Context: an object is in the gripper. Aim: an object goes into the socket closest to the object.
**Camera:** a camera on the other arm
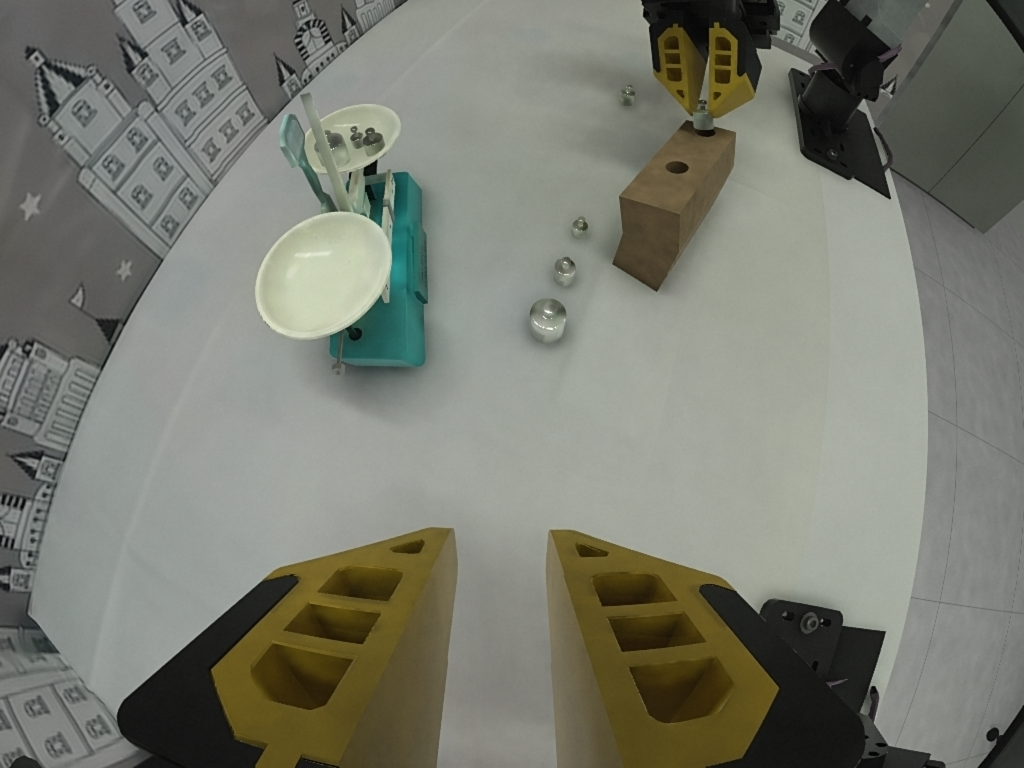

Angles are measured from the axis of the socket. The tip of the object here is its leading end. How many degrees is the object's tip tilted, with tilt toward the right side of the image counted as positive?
3°

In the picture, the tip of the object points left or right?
right

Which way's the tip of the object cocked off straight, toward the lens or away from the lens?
Toward

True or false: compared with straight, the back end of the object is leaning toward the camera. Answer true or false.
false

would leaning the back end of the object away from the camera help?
no

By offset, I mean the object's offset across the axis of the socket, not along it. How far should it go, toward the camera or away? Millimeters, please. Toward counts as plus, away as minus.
-4.3 mm

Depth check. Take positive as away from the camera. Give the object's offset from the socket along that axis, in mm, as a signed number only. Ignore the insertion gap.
-4.3

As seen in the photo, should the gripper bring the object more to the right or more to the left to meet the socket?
It should bring it more to the right.
